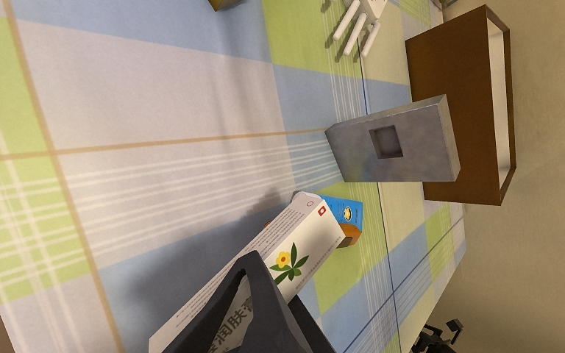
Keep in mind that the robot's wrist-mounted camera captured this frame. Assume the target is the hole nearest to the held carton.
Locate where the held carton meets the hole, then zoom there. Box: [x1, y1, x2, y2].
[180, 63, 470, 353]
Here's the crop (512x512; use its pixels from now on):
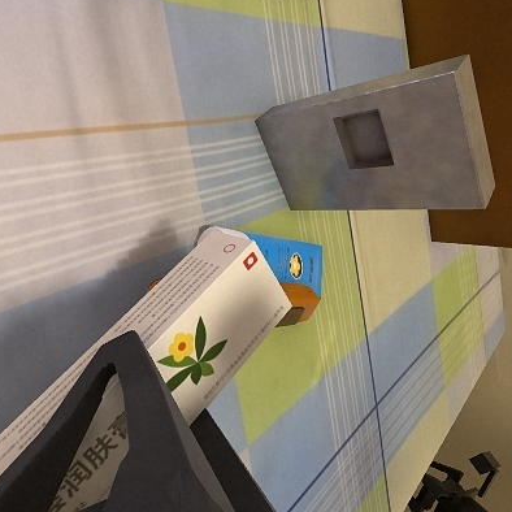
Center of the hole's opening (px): [362, 141]
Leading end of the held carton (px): [251, 266]
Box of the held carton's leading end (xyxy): [213, 229, 293, 306]
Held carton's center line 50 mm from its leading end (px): [166, 357]
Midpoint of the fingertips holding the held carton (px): [150, 369]
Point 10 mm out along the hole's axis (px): [356, 148]
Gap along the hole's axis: 127 mm
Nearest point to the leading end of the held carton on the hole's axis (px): [246, 271]
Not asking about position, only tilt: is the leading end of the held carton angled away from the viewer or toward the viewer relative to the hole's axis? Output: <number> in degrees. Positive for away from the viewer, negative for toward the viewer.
-11.7
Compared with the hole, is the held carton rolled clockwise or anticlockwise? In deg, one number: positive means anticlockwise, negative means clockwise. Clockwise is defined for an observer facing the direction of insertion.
+0.1
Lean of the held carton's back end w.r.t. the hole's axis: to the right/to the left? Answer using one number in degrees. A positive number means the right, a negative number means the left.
-1.3
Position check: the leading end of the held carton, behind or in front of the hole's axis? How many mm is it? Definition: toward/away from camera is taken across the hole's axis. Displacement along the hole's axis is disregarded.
In front, 6 mm
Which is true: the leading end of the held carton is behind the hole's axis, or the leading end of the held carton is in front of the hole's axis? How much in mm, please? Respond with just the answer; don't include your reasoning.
In front, 6 mm
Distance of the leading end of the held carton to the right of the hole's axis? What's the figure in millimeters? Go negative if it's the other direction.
0
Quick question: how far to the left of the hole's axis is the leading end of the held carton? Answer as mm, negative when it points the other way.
0
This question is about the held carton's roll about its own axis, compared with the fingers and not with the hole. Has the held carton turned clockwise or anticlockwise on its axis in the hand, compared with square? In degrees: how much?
Anticlockwise, 0.8°
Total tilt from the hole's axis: 11.8°
